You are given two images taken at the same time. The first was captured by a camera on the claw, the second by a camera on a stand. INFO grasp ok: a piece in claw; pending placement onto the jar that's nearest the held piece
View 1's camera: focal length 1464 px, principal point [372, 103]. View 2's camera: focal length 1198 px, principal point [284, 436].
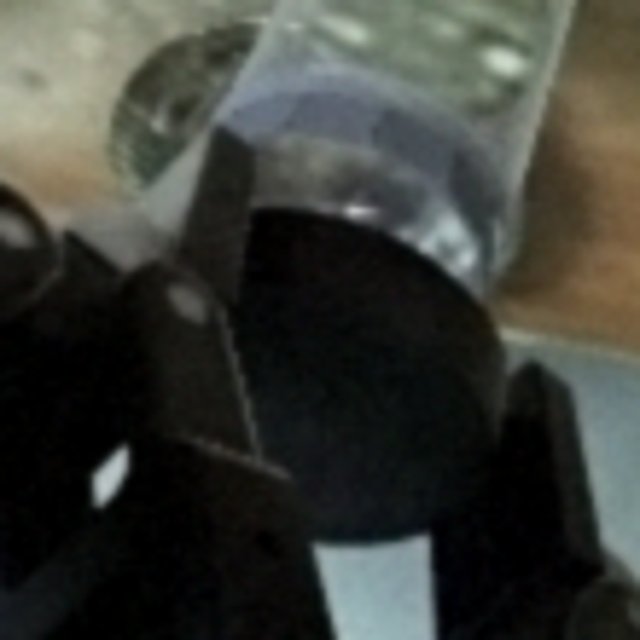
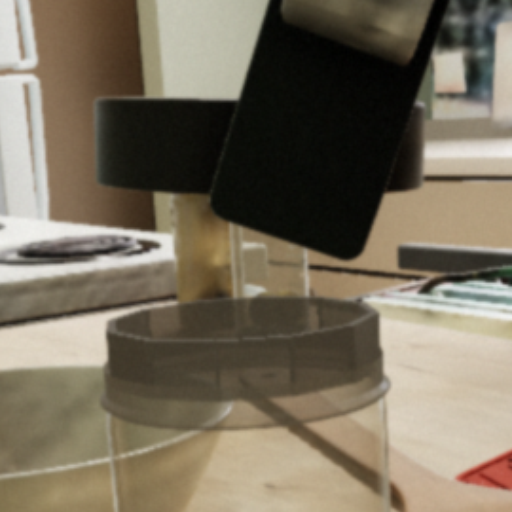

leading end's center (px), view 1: [314, 349]
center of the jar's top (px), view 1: [333, 245]
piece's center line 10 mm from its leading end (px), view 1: [294, 409]
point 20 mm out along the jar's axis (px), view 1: [291, 354]
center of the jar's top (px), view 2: [241, 314]
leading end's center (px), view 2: [260, 183]
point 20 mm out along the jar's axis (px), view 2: [232, 188]
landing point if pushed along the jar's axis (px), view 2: [268, 314]
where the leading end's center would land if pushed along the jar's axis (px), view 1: [356, 235]

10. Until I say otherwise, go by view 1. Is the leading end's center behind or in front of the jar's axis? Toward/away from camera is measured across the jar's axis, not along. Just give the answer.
in front

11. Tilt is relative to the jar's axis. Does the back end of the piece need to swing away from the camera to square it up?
Yes

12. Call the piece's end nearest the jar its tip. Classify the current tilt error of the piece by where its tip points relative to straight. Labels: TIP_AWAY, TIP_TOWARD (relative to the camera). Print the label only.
TIP_AWAY

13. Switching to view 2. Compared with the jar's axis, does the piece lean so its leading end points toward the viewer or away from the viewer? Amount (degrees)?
0°

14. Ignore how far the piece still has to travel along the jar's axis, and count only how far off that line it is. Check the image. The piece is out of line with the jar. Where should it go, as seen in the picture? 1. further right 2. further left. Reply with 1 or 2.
2
